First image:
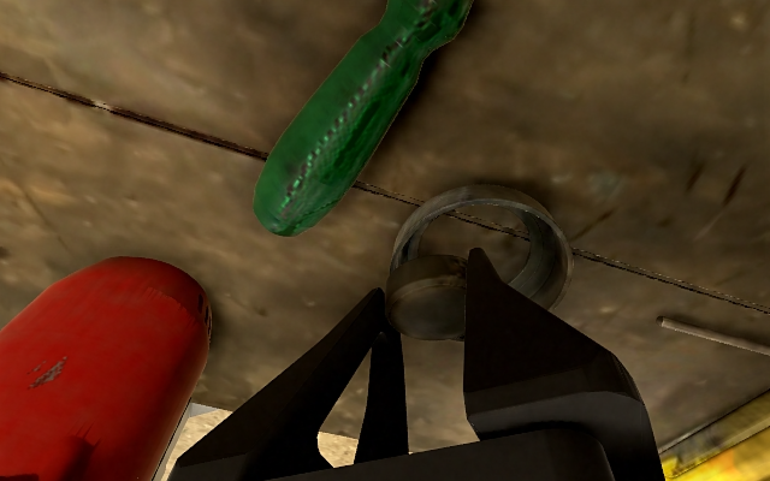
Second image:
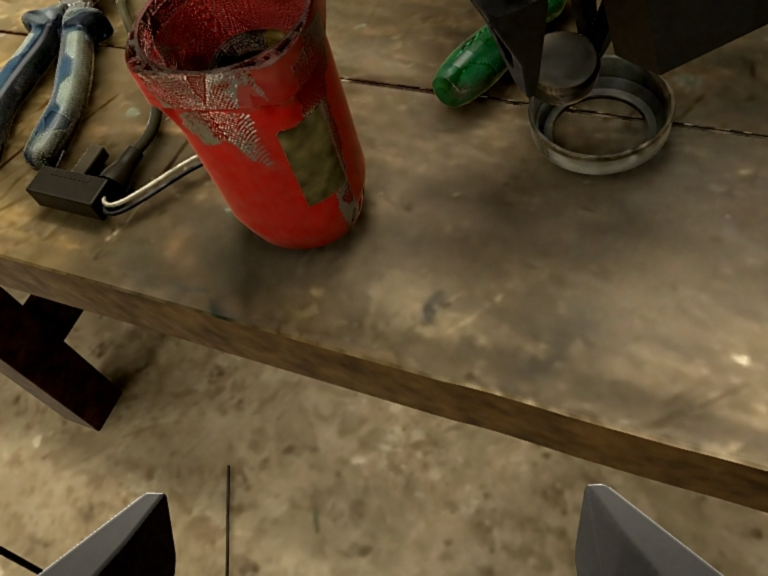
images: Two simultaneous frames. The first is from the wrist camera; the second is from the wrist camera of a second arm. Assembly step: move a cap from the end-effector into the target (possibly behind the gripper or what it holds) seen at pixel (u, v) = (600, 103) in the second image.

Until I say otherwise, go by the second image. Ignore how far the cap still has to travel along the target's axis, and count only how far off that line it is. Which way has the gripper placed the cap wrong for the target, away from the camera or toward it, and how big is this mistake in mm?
Away from the camera, 5 mm.

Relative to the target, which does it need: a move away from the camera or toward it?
toward

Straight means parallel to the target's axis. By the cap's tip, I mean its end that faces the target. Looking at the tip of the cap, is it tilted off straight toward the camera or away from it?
Away

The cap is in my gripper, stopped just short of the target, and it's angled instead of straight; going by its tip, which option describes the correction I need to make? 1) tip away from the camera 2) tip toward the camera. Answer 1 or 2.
2

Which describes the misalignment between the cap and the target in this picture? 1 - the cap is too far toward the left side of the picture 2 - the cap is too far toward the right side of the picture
1

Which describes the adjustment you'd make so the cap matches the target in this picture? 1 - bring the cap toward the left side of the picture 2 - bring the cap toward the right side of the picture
2

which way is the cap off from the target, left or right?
left

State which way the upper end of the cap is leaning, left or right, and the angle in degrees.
Right, 4.2 degrees
